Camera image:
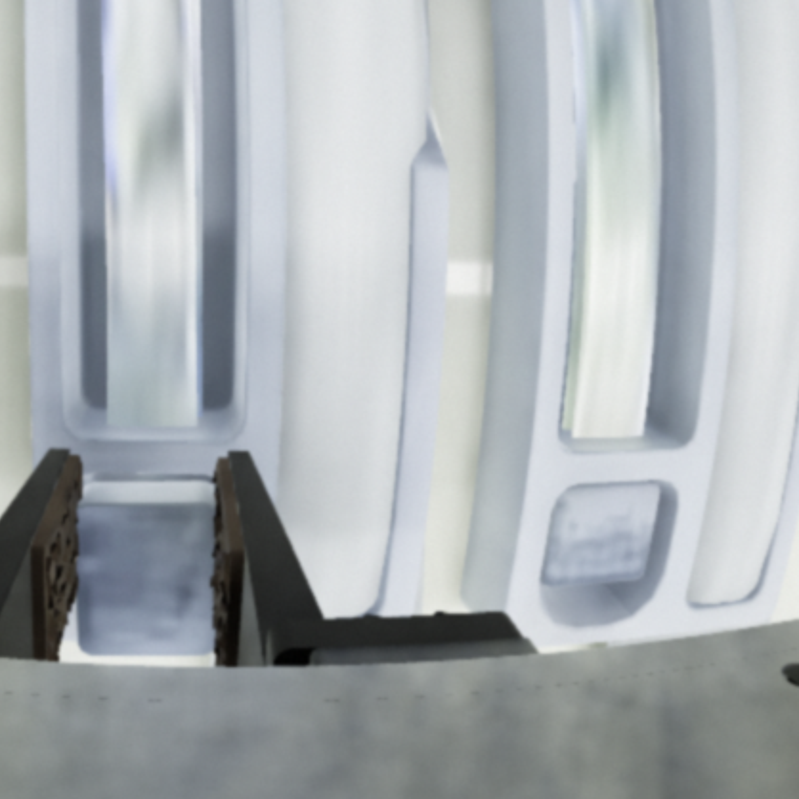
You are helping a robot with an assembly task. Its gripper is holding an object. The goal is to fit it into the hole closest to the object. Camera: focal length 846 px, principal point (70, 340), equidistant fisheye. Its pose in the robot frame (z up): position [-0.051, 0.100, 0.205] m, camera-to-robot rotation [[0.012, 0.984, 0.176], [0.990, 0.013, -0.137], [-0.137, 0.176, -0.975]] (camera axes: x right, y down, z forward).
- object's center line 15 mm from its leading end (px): (146, 580)
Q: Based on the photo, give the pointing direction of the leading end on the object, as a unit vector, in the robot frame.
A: [0.07, -0.01, -1.00]
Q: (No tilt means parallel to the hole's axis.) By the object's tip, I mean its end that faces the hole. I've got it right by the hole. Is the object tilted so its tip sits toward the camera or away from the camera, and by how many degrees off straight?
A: Tip away from the camera, 4.2°
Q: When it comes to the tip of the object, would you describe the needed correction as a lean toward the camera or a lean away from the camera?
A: Toward
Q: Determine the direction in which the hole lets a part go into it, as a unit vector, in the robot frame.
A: [0.00, 0.00, -1.00]
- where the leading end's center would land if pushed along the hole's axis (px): (153, 520)
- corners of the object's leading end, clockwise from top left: (81, 480), (216, 478), (215, 621), (87, 621)
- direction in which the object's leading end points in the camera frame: [0.13, -0.10, 0.99]
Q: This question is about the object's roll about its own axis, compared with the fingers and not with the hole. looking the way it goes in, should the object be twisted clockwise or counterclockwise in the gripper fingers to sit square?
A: clockwise
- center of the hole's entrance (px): (150, 547)
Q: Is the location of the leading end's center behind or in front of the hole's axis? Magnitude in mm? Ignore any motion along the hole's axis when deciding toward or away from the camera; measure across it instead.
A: in front, 7 mm
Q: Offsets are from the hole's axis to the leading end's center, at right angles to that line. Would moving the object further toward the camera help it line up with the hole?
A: No
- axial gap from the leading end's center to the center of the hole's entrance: 18 mm
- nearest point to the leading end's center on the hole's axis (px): (145, 582)
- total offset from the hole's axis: 7 mm
